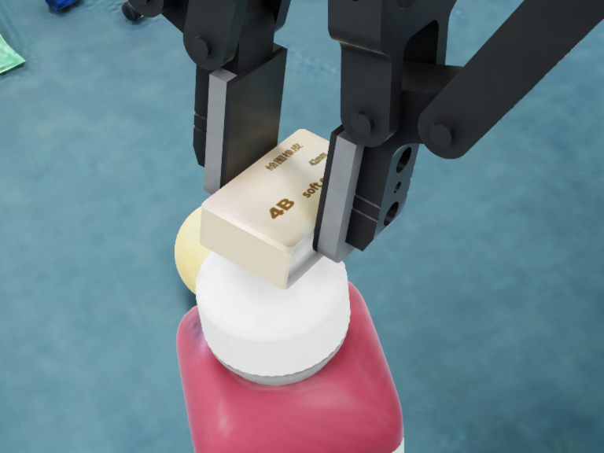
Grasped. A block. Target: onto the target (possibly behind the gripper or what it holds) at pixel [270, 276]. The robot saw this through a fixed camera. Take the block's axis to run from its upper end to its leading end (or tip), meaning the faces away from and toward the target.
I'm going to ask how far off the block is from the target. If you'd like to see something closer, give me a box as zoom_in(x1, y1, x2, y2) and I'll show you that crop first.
zoom_in(140, 130, 460, 450)
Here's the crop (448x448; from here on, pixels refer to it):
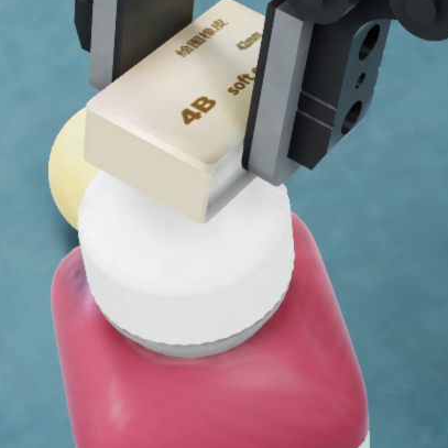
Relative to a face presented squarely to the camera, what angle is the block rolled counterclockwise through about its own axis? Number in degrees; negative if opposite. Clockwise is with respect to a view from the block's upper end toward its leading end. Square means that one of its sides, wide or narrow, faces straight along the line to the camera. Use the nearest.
-30
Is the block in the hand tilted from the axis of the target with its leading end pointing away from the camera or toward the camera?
toward
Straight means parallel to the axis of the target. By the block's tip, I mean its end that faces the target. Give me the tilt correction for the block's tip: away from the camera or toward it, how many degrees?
Away from the camera, 4°
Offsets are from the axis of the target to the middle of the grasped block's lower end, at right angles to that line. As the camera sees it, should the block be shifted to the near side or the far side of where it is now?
the near side
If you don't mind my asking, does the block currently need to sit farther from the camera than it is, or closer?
closer
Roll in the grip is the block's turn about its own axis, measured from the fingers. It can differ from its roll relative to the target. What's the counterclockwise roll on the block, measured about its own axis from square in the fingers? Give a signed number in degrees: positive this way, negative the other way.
0
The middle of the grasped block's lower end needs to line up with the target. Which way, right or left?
left
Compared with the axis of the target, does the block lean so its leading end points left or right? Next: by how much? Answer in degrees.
left, 11°
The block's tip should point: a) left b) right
b
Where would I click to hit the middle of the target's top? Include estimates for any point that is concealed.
(182, 205)
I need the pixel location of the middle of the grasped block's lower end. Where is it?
(211, 130)
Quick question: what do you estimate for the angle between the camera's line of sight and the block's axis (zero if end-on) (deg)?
50°
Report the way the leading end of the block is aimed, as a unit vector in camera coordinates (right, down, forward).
[-0.11, 0.75, 0.65]
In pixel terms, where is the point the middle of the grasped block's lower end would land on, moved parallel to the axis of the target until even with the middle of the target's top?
(215, 170)
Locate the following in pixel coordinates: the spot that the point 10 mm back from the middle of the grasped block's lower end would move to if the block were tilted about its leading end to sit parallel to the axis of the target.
(206, 92)
